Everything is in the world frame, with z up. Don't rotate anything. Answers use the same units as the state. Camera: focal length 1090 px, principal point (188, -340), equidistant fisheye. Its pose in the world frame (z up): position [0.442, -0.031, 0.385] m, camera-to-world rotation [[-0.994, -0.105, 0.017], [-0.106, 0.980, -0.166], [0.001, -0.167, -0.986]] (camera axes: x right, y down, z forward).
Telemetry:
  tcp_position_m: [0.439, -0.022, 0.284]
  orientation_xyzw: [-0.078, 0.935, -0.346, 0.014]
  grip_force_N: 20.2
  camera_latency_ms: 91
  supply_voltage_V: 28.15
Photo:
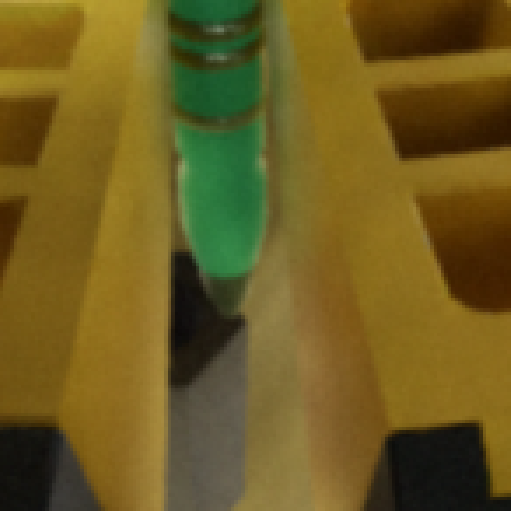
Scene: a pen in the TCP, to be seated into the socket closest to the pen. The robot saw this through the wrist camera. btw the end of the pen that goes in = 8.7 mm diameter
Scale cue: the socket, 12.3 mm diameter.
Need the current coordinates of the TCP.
[0.439, -0.022, 0.284]

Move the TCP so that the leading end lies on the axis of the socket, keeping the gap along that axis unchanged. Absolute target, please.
[0.448, -0.022, 0.282]
